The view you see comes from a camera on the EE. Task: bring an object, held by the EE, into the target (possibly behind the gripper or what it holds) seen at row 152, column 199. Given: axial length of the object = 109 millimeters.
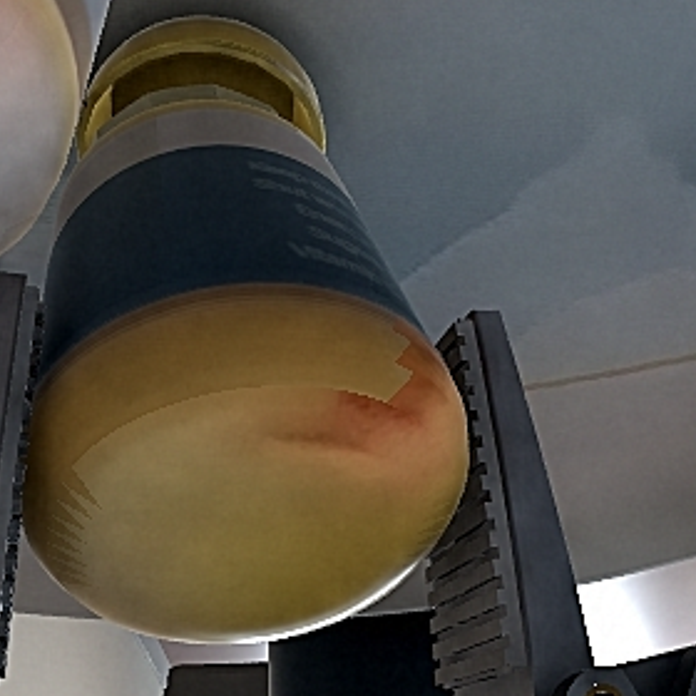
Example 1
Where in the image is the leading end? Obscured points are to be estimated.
(193, 191)
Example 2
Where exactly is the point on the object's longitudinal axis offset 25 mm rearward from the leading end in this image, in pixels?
(202, 243)
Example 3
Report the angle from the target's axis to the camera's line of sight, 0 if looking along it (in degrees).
36
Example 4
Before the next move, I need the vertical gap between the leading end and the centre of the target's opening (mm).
12.9
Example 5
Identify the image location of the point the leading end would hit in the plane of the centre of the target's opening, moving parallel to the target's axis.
(195, 159)
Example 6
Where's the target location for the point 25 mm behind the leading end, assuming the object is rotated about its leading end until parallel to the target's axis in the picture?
(189, 264)
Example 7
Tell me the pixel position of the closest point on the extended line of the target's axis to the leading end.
(198, 184)
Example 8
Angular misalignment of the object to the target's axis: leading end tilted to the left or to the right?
Left
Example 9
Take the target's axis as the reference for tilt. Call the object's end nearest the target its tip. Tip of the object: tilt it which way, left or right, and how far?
6° to the right
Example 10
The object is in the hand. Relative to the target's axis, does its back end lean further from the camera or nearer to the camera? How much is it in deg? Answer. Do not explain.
13° nearer
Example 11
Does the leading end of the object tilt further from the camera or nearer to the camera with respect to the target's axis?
Further
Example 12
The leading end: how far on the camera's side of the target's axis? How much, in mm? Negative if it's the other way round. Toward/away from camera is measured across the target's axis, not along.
-2.3
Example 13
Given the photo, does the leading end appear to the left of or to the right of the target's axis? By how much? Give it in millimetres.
0.9 mm left
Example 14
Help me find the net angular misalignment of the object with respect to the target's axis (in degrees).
14
